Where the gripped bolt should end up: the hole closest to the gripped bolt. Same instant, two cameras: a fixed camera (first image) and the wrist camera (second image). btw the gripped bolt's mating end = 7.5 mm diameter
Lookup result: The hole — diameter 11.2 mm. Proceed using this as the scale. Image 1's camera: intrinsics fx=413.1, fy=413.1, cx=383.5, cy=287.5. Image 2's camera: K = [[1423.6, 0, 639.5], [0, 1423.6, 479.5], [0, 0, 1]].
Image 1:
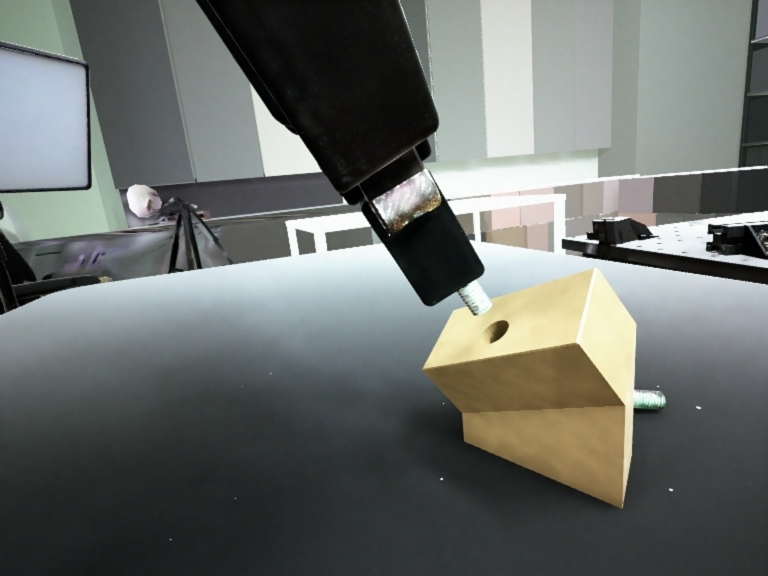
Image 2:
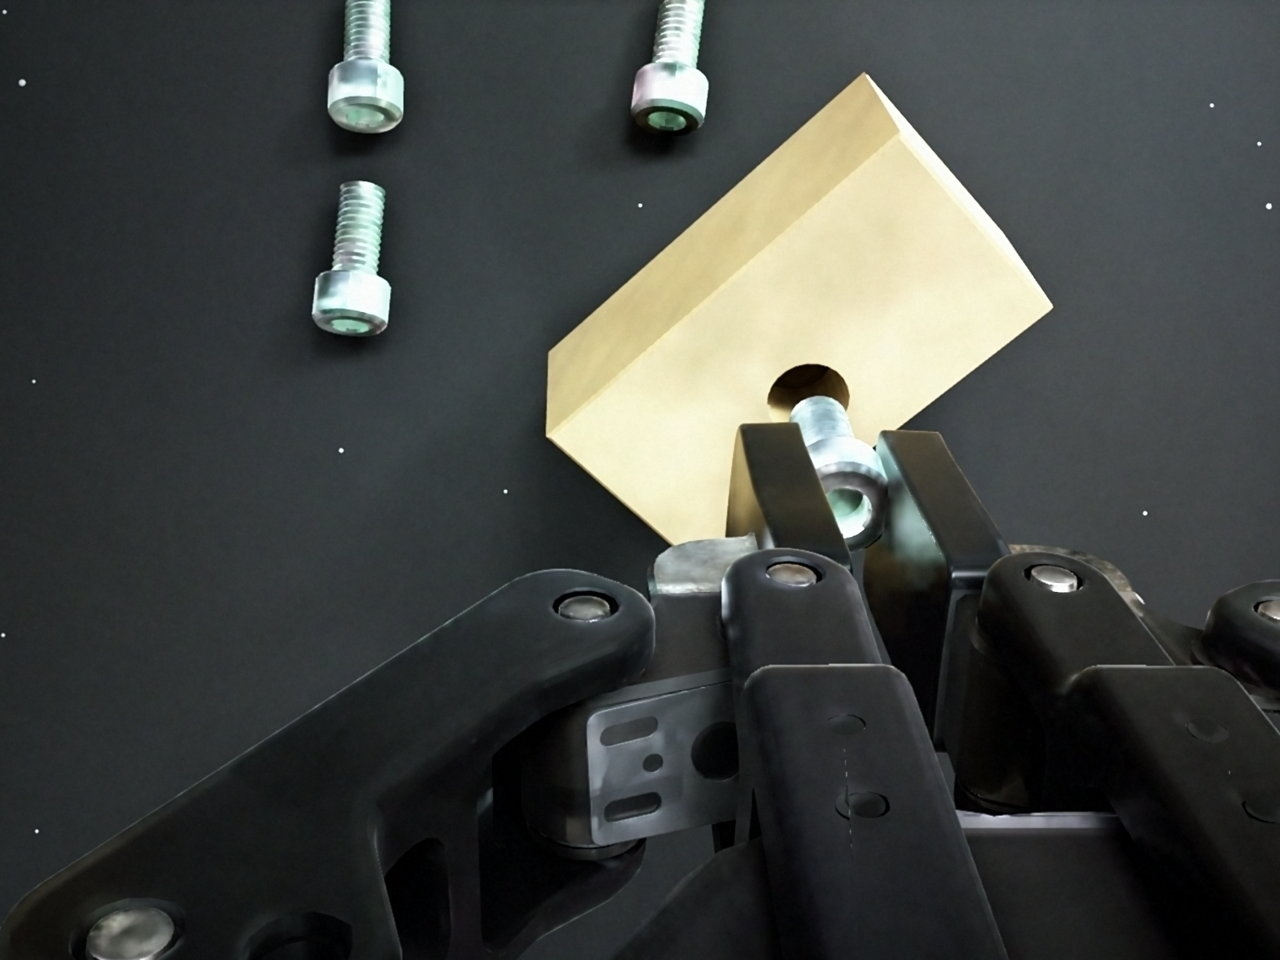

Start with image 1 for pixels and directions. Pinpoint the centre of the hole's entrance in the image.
[494, 332]
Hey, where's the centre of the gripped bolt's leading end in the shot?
[482, 308]
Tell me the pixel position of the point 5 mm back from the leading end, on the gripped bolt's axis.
[474, 296]
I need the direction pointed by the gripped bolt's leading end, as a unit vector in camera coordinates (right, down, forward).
[0.59, 0.77, 0.25]
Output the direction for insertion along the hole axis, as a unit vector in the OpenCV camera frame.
[0.64, 0.72, 0.27]
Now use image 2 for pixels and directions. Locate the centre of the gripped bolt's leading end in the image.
[817, 423]
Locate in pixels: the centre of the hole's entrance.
[808, 400]
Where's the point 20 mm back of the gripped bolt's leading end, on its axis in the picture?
[838, 496]
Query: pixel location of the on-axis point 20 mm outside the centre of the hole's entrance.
[831, 478]
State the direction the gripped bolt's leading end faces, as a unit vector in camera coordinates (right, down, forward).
[-0.01, -0.46, 0.89]
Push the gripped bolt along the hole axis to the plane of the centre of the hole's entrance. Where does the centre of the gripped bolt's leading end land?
[807, 387]
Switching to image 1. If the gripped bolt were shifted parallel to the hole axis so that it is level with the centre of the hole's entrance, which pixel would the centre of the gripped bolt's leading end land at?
[498, 328]
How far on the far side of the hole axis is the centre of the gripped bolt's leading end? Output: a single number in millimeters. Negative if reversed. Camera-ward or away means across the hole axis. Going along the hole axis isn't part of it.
+0.4
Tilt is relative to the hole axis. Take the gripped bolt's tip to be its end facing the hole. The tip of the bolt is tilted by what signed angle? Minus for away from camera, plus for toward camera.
+2°
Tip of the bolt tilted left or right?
Left
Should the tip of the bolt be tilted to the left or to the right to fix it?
The tip should be tilted to the right.
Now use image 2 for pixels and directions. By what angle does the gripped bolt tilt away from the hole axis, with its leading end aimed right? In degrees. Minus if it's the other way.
0
